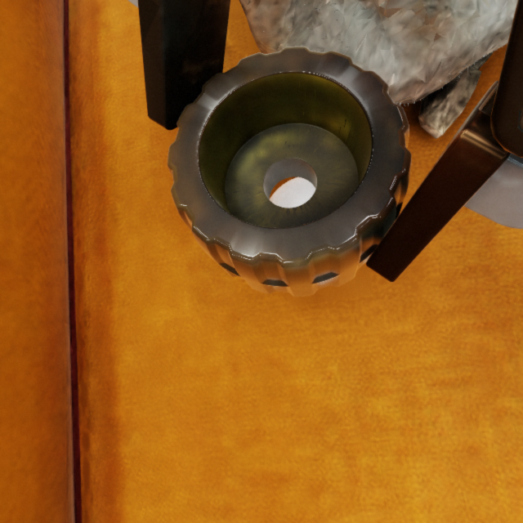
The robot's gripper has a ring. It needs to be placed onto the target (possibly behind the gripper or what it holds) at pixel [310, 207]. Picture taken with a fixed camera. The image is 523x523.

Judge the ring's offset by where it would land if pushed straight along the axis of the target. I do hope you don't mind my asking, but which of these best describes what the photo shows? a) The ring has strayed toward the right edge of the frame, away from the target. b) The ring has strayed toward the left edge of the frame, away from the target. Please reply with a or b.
b
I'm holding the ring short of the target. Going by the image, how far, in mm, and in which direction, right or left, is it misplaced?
4.9 mm, left
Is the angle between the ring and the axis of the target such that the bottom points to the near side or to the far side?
near side
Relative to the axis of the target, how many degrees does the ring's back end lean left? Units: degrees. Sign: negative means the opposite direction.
+1
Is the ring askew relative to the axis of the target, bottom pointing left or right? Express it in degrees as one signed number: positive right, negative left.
+1
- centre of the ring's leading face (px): (293, 200)
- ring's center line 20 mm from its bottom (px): (287, 169)
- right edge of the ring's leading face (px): (394, 184)
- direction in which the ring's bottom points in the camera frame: [0.17, 0.25, 0.95]
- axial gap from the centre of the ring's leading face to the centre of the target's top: 8.5 mm
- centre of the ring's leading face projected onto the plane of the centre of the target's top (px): (295, 209)
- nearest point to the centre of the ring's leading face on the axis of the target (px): (309, 198)
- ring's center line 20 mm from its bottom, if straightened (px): (288, 172)
